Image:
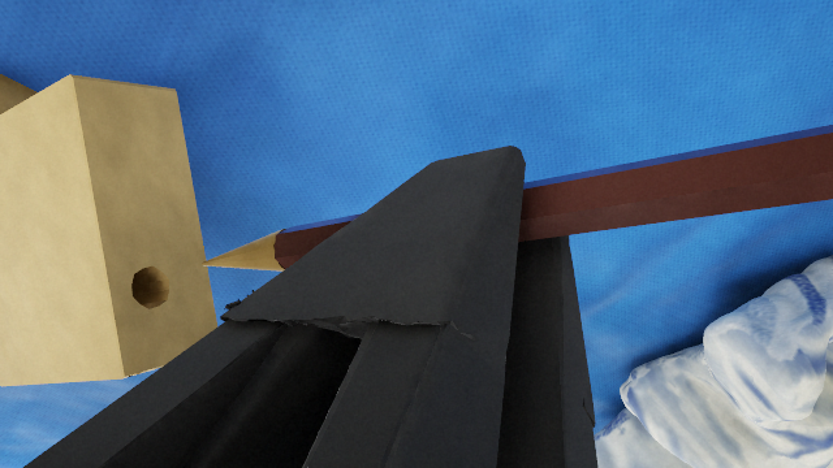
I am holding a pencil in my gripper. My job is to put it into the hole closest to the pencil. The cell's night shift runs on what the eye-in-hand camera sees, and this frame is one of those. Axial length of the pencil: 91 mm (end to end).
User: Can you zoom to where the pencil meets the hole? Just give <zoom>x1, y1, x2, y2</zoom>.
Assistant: <zoom>60, 140, 330, 410</zoom>
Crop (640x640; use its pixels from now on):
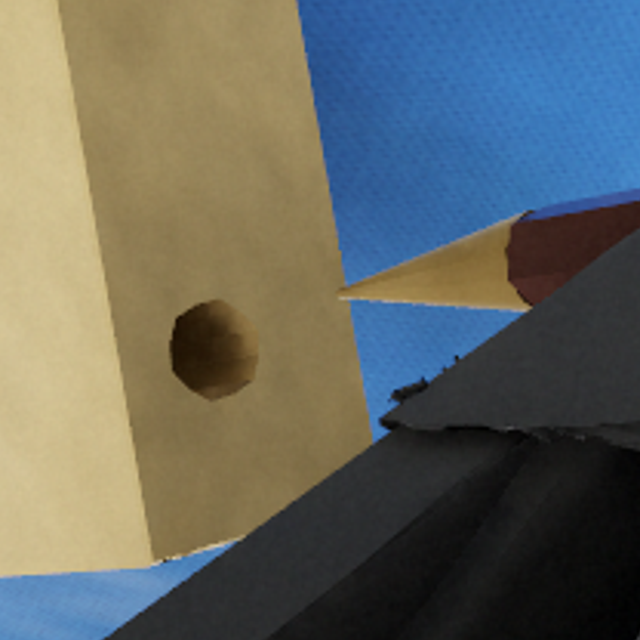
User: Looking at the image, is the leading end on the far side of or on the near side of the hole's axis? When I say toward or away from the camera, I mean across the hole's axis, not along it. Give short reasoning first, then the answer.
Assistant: Leading end at [339, 293], hole at [215, 349]
Gap along the axis ≈ 17.9 mm
Pushed straight in, it lands at [193, 325]
Its miss has a component of 16.7 px to the near side
Scale that way ≈ 11.62 px/mm
Offset = 16.7 / 11.62 = 1.4 mm
Final answer: near side
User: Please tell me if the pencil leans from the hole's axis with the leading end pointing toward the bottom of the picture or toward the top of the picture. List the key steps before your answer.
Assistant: Leading end at [339, 293]
20 mm back along its center line: [543, 260]
If it were straight, that would be at [537, 251]
The difference has a component of 10.2 px toward the bottom of the picture
At about 15.6 px/mm, that's 10.2 / 15.6 = 0.7 mm
Its rear end leans asin(0.7 / 20) = 2° that way, so its leading end points toward the top of the picture
Final answer: up
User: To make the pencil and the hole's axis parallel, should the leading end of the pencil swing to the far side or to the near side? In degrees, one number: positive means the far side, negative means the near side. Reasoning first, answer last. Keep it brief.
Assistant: Leading end at [339, 293]
20 mm back along its center line: [543, 260]
If it were straight, that would be at [537, 251]
The difference has a component of 4.4 px to the far side
At about 11.11 px/mm, that's 4.4 / 11.11 = 0.4 mm
Its rear end leans asin(0.4 / 20) = 1° that way, so its leading end points to the near side
Final answer: +1
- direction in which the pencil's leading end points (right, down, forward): [-0.84, 0.13, 0.52]
